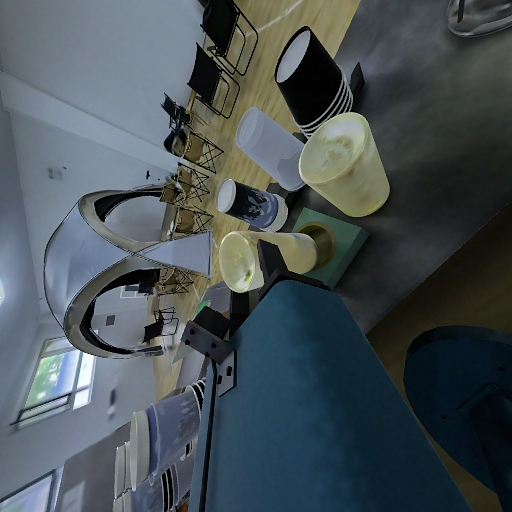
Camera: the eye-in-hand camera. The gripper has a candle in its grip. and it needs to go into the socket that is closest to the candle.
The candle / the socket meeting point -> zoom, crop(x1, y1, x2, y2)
crop(190, 190, 350, 350)
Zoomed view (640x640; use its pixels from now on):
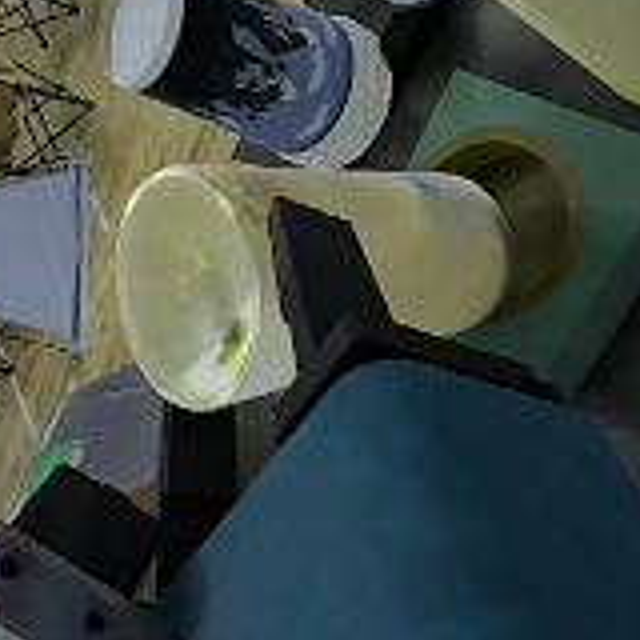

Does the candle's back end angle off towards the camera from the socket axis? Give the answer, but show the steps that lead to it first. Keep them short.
Leading end at [437, 253]
50 mm back along its center line: [371, 262]
If it were straight, that would be at [370, 244]
The difference has a component of 3.8 px towards the camera
At about 2.0 px/mm, that's 3.8 / 2.0 = 1.9 mm
Its back end leans asin(1.9 / 50) = 2° that way, so its leading end points away from the camera
=> yes

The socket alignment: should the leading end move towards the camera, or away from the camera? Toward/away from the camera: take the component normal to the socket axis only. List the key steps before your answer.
Leading end at [437, 253], socket at [481, 223]
Gap along the axis ≈ 8.2 mm
Pushed straight in, it lands at [446, 255]
Its miss has a component of 27.1 px away from the camera
Scale that way ≈ 1.98 px/mm
Offset = 27.1 / 1.98 = 13.7 mm
=> towards

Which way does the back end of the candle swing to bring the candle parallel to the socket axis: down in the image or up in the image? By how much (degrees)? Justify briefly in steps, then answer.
Leading end at [437, 253]
50 mm back along its center line: [371, 262]
If it were straight, that would be at [370, 244]
The difference has a component of 18.0 px down in the image
At about 2.47 px/mm, that's 18.0 / 2.47 = 7.3 mm
Its back end leans asin(7.3 / 50) = 8° that way, so its leading end points up in the image
=> up, 8 deg
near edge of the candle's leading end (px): [513, 269]
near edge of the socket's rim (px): [564, 236]
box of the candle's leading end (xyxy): [373, 174, 514, 331]
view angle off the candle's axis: 31 deg
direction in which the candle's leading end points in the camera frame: [0.72, -0.08, 0.69]
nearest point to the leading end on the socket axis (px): [472, 221]
